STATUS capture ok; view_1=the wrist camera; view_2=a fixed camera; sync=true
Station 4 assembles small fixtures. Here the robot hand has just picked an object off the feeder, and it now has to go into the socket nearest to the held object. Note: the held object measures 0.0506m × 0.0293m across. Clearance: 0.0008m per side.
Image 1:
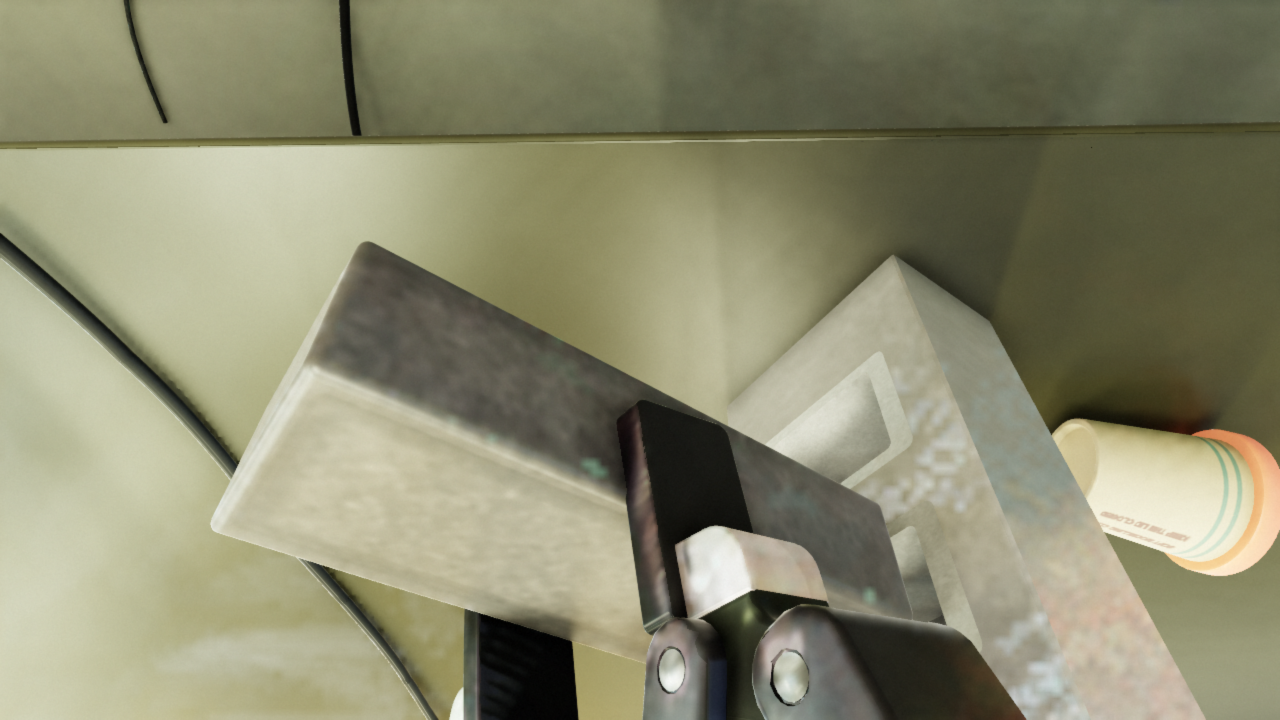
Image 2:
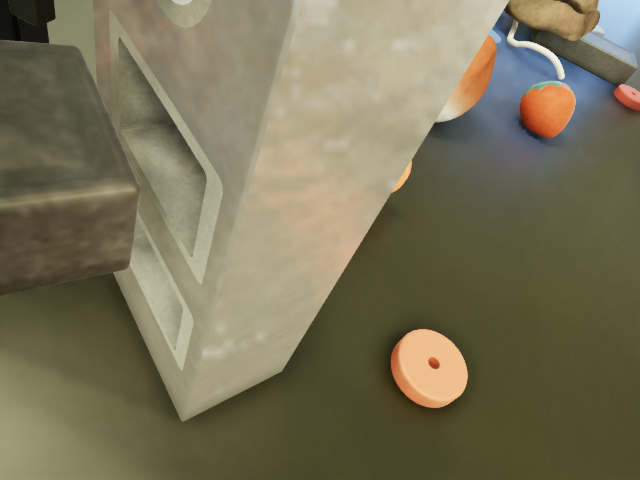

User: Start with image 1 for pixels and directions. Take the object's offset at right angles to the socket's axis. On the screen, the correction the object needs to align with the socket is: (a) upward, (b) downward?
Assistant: (b) downward
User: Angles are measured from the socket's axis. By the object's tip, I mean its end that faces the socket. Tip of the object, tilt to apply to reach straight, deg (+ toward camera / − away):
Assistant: 6°
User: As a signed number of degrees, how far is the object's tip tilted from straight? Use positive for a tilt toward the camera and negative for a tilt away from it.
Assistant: -6°
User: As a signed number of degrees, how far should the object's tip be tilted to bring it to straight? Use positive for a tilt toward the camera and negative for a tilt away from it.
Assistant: +6°
